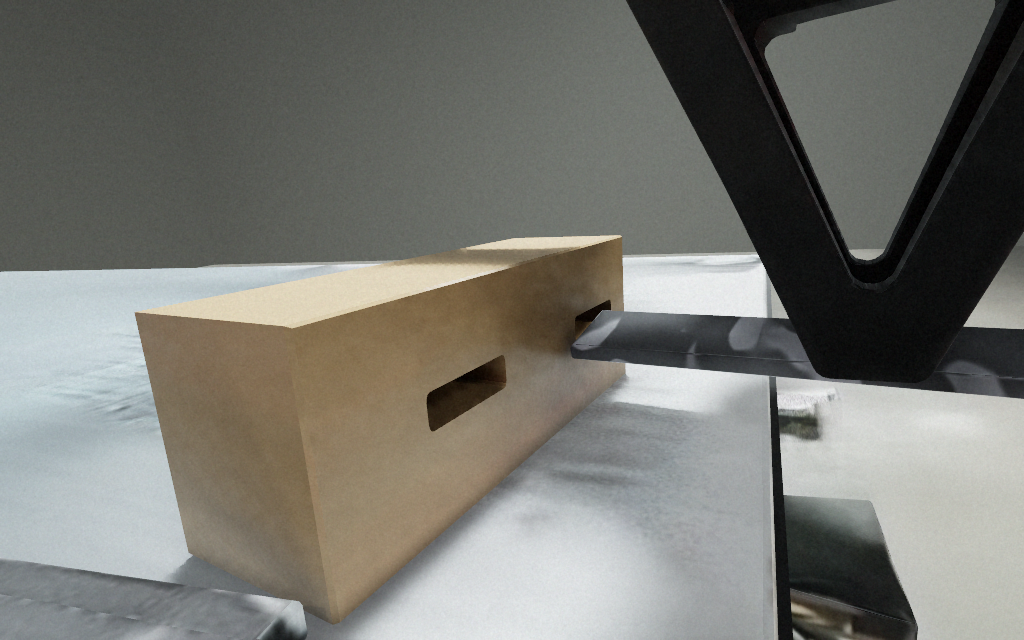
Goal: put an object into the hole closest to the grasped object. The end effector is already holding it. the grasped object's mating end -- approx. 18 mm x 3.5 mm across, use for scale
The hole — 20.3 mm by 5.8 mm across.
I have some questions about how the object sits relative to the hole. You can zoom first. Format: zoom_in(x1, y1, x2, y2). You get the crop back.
zoom_in(490, 80, 900, 490)
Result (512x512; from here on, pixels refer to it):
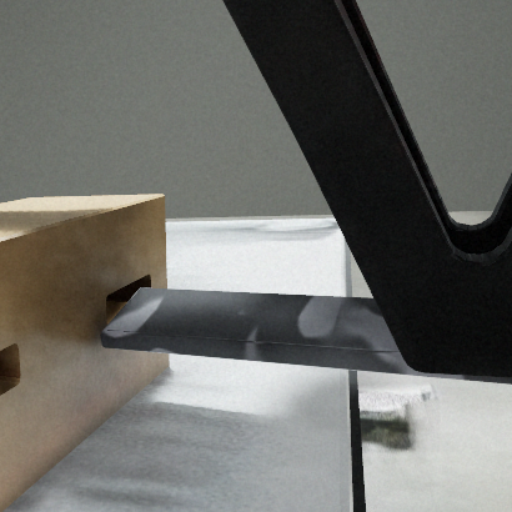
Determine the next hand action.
Twist the object 11° clockwise, as seen from its rear end. Move the object 3.0 mm up in the image and 5.4 mm away from the camera. Then guide it straight in.
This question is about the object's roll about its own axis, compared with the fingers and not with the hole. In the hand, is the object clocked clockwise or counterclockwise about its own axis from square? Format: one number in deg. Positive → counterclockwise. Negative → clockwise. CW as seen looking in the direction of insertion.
+11
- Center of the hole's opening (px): (130, 299)
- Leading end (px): (121, 316)
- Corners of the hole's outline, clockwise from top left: (105, 296), (150, 273), (151, 302), (107, 329)
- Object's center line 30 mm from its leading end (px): (308, 328)
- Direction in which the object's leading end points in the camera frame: [-0.86, -0.05, 0.51]
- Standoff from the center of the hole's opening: 0.8 mm
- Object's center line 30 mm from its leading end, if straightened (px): (307, 329)
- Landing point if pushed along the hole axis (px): (117, 315)
